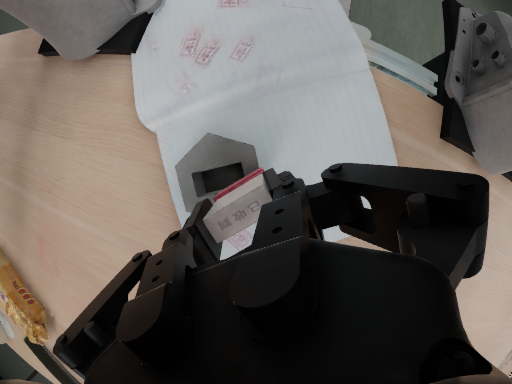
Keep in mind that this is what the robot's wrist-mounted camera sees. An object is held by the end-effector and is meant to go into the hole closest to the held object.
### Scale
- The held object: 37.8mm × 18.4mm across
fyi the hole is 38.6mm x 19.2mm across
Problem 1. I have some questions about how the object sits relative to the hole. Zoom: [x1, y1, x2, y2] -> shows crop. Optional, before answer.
[150, 100, 340, 290]
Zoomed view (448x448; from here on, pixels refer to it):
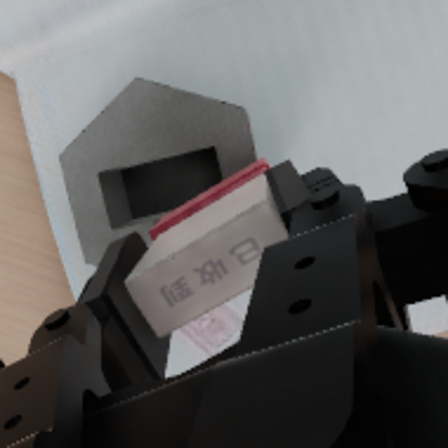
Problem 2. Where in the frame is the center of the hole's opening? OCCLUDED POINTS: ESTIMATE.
(161, 187)
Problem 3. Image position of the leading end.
(226, 213)
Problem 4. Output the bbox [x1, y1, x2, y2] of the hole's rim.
[97, 143, 228, 230]
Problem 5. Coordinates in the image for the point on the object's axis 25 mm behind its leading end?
(222, 230)
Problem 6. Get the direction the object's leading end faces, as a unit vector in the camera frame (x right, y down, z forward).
[0.01, -0.19, 0.98]
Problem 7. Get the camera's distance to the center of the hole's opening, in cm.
17.8 cm
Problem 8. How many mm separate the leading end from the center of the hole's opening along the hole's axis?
Can't tell exactly from nearly end-on: about 0 to 11 mm. A look from the side would settle it.
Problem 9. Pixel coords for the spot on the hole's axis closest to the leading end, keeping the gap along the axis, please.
(160, 187)
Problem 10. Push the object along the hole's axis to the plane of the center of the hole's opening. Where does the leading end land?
(227, 212)
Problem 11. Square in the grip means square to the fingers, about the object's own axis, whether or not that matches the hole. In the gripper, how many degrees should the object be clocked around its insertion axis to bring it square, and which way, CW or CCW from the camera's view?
5.7° CW
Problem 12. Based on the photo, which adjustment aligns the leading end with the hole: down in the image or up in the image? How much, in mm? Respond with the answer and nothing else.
7.8 mm up
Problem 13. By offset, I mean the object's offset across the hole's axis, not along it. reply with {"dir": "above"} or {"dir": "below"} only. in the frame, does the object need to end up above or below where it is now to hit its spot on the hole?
{"dir": "above"}
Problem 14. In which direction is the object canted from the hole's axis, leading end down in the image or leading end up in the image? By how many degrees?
4.1° up
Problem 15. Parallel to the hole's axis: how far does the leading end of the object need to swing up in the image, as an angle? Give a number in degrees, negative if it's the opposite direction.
-4.1
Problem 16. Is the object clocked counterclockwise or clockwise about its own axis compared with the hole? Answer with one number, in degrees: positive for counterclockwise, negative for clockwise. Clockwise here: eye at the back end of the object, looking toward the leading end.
17.5
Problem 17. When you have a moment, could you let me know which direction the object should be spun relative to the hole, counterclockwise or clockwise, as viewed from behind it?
Clockwise
